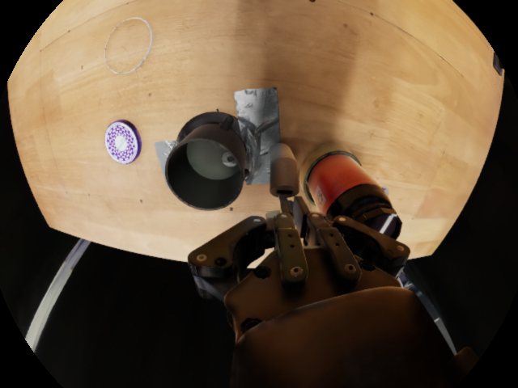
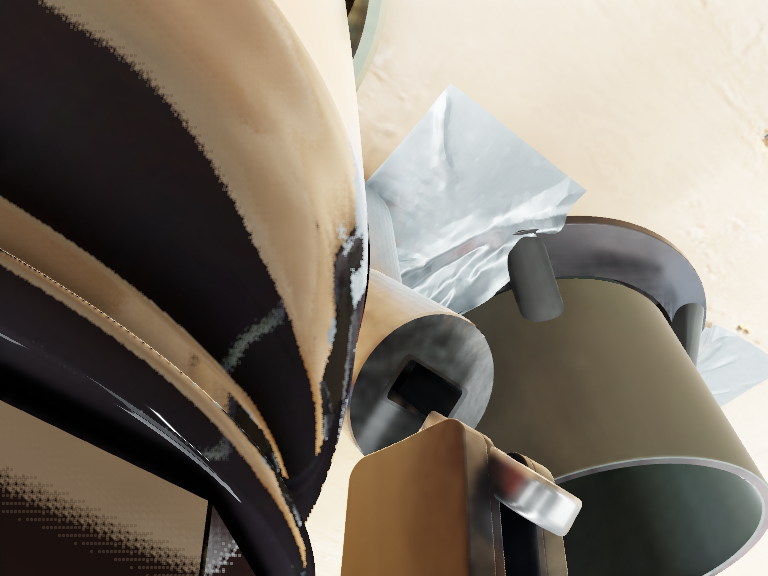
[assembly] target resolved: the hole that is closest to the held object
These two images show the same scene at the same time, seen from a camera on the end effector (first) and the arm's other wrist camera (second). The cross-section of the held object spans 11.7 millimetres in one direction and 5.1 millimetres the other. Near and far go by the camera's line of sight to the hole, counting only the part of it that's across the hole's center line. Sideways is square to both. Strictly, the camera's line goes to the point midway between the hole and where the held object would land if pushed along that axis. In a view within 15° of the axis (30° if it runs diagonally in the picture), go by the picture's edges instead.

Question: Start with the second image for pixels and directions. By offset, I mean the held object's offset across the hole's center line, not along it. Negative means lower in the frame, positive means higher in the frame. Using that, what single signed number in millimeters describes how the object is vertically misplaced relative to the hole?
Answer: -3.5 mm
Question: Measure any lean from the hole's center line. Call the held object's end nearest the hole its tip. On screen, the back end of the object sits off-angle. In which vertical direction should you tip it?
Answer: Down
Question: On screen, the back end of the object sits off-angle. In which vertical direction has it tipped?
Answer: Up
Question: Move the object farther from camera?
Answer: Yes
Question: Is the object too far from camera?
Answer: No
